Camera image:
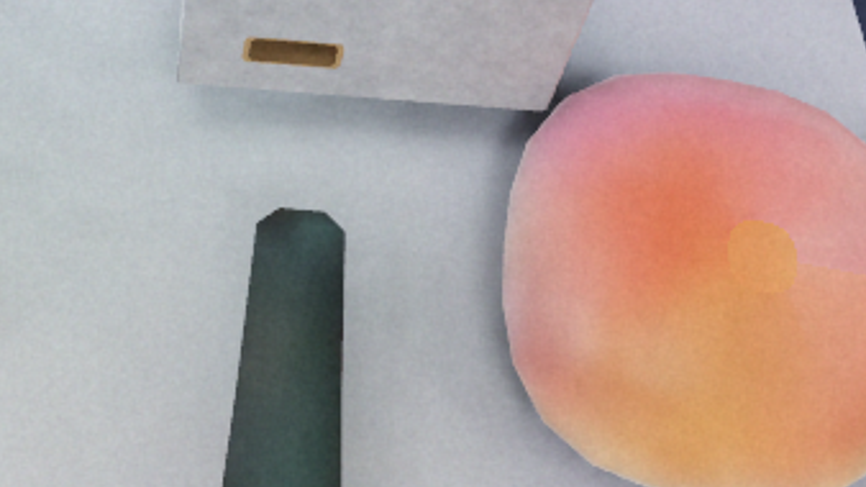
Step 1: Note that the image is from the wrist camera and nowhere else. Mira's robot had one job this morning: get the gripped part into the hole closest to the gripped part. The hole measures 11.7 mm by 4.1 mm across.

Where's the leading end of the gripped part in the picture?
(301, 216)
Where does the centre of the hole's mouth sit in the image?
(293, 52)
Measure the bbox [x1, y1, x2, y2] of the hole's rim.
[247, 38, 339, 67]
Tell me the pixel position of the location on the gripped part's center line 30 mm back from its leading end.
(285, 436)
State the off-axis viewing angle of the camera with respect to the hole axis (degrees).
44°
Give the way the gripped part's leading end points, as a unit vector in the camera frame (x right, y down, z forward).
[0.04, -0.51, 0.86]
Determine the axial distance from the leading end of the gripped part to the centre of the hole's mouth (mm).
27.4 mm
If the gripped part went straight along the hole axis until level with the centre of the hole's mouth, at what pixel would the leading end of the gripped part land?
(292, 51)
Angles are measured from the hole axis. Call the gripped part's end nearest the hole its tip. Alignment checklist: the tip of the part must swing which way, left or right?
left
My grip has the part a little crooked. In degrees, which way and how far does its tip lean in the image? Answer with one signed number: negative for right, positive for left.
-5°
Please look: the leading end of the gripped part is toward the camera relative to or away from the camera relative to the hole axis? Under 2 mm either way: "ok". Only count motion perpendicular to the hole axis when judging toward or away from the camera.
ok
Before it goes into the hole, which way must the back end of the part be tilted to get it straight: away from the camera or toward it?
The back end must be tilted 11° away from the camera.
